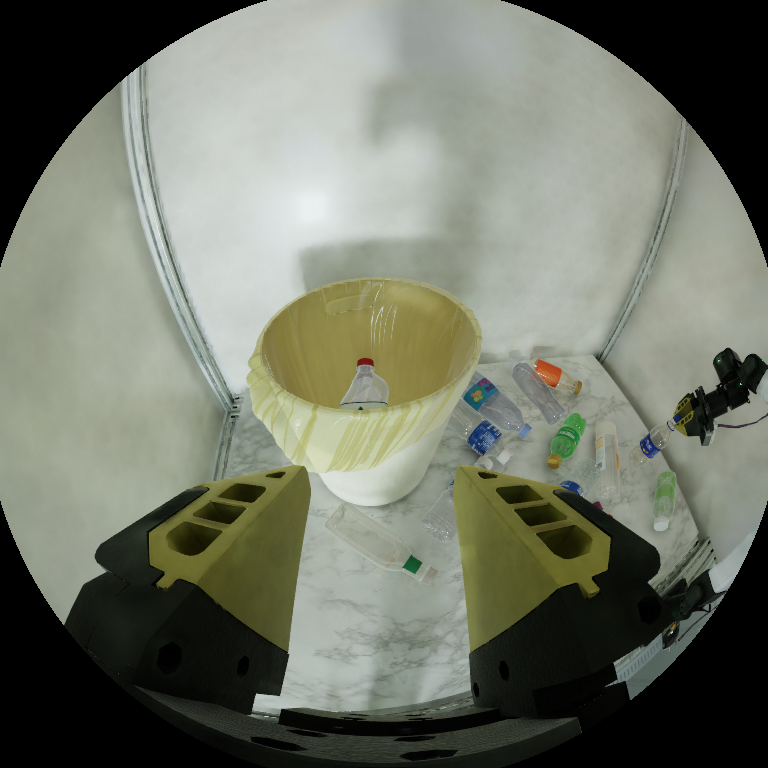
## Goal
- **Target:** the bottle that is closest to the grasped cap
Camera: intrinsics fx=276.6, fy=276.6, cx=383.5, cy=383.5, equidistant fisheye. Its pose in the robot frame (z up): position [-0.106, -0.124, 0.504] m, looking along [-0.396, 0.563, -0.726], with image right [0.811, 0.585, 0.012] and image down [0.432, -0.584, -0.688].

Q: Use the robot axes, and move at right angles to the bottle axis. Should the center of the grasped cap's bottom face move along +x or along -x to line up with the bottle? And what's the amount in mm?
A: Can't tell exactly from this view: probably between 16 mm -x and 2 mm -x. I'd look again from closer, or from another side.
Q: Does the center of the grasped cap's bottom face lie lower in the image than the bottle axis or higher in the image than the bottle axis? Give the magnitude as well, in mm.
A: Can't tell exactly from this view: somewhere between 1 mm lower and 12 mm lower. A closer look or another angle would help.
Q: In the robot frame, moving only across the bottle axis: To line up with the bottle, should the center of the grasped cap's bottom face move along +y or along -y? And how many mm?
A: Unclear from this view: probably between 5 mm -y and 9 mm +y. I'd look again from closer, or from another side.
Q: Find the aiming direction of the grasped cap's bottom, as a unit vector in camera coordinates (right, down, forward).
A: [-0.02, 0.69, 0.72]
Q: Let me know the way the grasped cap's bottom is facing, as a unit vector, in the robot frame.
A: [-0.01, -0.01, -1.00]
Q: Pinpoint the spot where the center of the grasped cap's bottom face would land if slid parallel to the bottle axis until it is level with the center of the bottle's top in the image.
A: (675, 423)
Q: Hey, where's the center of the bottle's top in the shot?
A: (674, 422)
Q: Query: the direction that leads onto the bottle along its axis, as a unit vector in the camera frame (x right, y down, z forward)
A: [-0.01, 0.69, 0.73]
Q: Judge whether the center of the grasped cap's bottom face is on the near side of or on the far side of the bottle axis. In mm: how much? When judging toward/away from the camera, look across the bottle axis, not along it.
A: Hard to tell from this view: probably between 12 mm to the near side and 12 mm to the far side. A closer look or another angle would help.
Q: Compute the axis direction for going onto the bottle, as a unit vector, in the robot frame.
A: [0.00, 0.00, -1.00]
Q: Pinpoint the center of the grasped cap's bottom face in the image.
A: (677, 421)
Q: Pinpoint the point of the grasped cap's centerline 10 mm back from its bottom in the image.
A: (680, 418)
